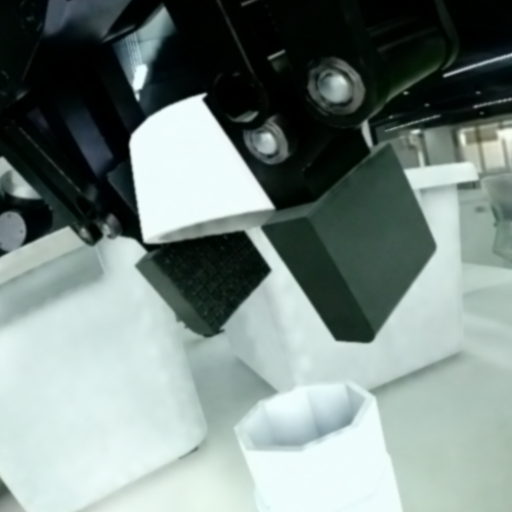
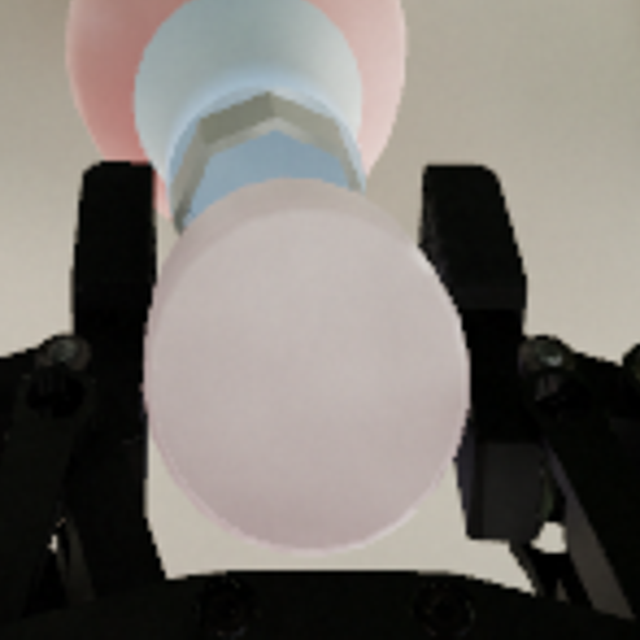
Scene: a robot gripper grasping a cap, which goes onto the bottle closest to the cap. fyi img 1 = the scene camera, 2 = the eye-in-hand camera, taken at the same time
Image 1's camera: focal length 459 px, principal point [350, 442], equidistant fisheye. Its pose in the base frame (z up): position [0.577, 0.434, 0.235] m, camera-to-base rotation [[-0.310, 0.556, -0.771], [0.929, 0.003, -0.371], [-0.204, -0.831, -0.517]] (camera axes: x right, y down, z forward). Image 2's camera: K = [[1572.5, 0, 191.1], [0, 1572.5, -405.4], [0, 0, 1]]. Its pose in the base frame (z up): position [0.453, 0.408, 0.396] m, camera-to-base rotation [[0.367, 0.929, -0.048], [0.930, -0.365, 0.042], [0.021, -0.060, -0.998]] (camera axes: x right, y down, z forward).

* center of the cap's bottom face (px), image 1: [246, 222]
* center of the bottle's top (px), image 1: [302, 412]
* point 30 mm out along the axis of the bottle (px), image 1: [253, 236]
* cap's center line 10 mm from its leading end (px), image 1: [237, 158]
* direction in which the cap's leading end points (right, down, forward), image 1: [0.12, 0.90, 0.41]
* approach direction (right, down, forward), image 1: [0.20, 0.83, 0.52]
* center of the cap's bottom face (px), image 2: [295, 334]
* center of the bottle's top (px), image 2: [273, 221]
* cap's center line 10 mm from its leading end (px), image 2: [302, 360]
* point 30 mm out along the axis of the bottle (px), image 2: [295, 320]
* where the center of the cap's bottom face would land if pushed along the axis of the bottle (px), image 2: [272, 225]
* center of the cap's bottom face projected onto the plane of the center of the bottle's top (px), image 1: [300, 413]
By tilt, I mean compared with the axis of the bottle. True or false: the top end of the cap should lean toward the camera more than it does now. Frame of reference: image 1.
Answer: True
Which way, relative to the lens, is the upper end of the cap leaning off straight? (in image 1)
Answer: Away from the lens
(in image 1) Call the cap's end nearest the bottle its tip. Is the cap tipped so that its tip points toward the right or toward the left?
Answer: Its tip points toward the left.
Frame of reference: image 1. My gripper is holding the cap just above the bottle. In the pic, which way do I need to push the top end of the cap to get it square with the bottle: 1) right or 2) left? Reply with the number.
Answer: 2
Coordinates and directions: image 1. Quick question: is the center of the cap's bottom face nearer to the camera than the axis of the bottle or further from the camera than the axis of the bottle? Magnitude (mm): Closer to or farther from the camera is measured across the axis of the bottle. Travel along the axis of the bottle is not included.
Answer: 0 mm
